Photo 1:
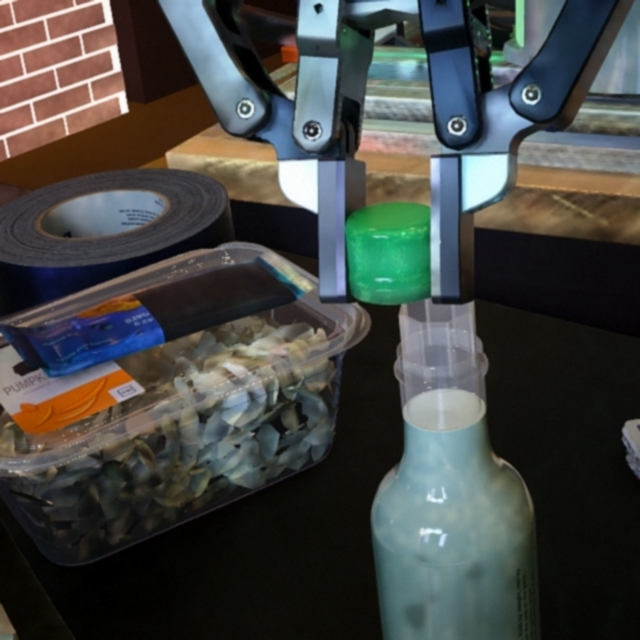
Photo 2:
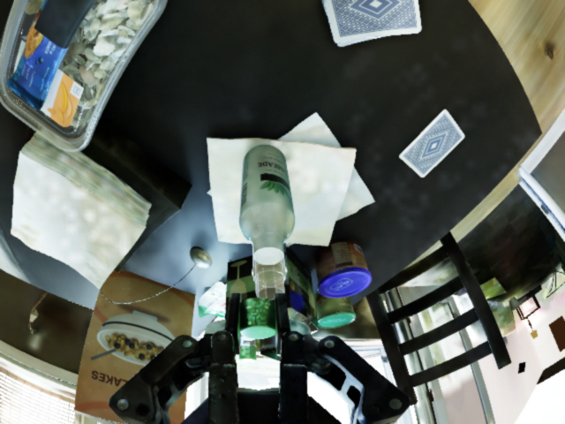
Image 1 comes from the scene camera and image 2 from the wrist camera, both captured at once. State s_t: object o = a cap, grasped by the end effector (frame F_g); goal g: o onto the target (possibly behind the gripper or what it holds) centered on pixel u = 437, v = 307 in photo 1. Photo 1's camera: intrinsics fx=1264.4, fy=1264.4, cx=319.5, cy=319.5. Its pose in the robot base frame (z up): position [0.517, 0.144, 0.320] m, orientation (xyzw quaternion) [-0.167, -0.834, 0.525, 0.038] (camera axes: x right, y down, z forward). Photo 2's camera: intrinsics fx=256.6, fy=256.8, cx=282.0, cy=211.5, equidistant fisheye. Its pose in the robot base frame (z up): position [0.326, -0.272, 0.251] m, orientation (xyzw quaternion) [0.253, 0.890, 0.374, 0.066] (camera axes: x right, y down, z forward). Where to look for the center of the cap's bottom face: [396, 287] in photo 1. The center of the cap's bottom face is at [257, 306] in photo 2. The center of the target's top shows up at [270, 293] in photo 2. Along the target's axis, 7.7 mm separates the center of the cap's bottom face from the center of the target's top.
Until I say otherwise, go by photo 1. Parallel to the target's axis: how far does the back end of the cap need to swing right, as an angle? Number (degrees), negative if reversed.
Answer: -1

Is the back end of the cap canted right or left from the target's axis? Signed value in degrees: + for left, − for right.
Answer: -1

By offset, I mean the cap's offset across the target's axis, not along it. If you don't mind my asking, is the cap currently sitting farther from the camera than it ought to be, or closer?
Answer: closer

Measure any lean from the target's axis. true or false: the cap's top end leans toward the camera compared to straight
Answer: false

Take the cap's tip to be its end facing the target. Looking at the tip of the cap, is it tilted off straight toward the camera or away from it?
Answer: Toward

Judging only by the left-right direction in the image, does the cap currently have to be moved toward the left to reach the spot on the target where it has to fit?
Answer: No
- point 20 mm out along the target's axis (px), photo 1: [431, 238]
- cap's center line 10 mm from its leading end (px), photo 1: [394, 251]
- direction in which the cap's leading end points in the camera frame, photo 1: [0.09, 0.92, 0.39]
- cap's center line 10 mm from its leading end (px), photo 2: [257, 319]
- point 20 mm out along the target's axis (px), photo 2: [272, 320]
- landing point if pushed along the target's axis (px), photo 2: [256, 296]
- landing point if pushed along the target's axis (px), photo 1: [399, 313]

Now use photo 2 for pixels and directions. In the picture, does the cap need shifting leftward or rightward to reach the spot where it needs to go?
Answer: It needs shifting rightward.

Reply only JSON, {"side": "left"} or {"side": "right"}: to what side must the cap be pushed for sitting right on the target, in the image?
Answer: {"side": "right"}
